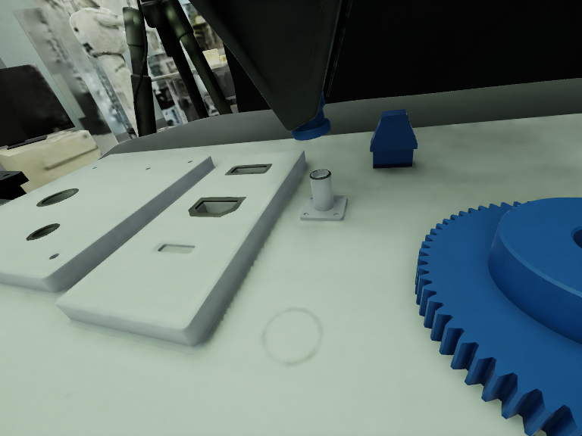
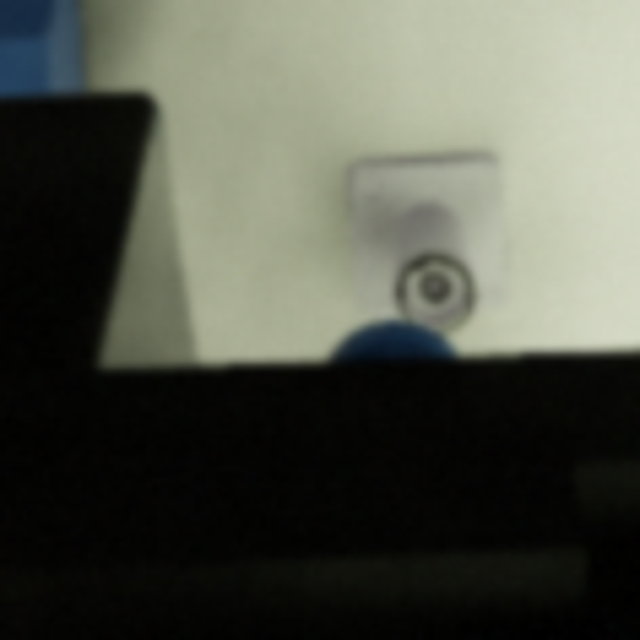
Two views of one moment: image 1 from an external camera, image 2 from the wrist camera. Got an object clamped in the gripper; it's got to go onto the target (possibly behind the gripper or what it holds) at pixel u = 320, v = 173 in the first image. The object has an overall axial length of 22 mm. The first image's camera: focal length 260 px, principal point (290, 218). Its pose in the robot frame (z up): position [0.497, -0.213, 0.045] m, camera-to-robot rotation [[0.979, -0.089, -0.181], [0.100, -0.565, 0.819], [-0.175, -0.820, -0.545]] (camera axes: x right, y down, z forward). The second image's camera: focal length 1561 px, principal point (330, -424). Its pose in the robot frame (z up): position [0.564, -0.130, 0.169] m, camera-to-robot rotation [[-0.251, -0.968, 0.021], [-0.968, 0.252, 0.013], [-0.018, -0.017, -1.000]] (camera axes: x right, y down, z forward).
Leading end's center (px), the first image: (311, 133)
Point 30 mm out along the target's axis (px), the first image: (309, 89)
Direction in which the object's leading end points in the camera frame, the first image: [0.25, 0.81, 0.54]
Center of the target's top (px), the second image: (435, 296)
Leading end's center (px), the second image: (394, 390)
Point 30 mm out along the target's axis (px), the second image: (453, 449)
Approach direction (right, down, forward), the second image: [0.02, 0.02, 1.00]
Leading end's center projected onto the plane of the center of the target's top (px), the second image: (391, 322)
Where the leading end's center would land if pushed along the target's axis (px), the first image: (316, 168)
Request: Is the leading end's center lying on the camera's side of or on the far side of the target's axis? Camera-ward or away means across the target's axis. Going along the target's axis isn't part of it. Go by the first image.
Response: Far side
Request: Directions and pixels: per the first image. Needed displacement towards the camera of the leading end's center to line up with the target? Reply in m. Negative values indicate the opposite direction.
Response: 0.005
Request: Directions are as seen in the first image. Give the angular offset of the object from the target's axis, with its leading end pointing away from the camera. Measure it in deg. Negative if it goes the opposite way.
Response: 0
